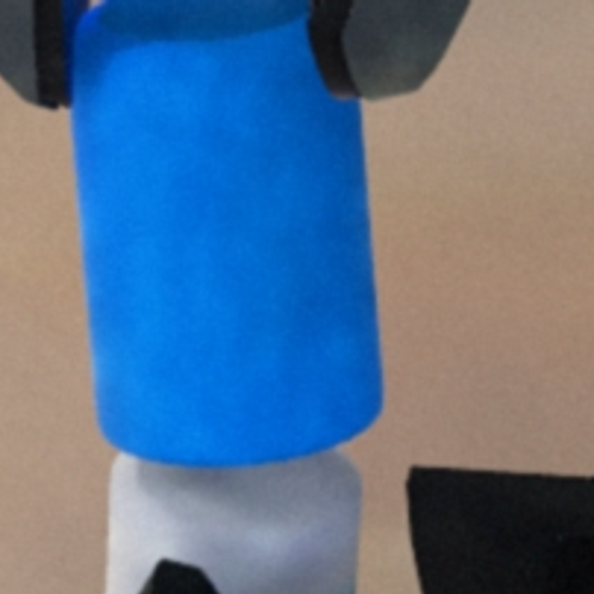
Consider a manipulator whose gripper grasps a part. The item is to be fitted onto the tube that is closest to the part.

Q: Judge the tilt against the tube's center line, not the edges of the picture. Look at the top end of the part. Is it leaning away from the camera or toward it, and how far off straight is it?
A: Away from the camera, 9 degrees
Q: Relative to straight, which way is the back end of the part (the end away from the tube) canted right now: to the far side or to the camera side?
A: Far side
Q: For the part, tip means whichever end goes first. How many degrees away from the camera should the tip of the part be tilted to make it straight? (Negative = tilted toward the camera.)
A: 9°
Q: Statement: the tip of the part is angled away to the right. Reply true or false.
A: true
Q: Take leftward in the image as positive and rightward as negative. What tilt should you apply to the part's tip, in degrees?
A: 7°
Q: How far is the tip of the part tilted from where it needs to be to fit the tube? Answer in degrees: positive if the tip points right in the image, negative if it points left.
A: +7°
